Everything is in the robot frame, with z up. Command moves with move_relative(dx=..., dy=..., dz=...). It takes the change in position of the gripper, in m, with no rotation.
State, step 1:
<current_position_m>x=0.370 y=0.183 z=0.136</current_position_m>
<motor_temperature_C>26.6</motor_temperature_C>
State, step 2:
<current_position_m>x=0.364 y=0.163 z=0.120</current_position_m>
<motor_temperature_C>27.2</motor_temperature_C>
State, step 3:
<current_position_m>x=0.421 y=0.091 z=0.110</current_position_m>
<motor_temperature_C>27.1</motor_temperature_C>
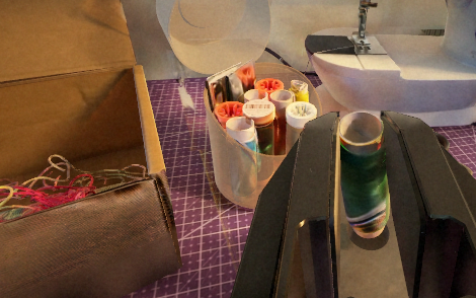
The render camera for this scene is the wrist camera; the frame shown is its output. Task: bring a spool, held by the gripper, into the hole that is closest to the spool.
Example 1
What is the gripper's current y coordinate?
0.091

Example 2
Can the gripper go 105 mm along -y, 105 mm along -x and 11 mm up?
move_relative(dx=-0.105, dy=-0.105, dz=0.011)
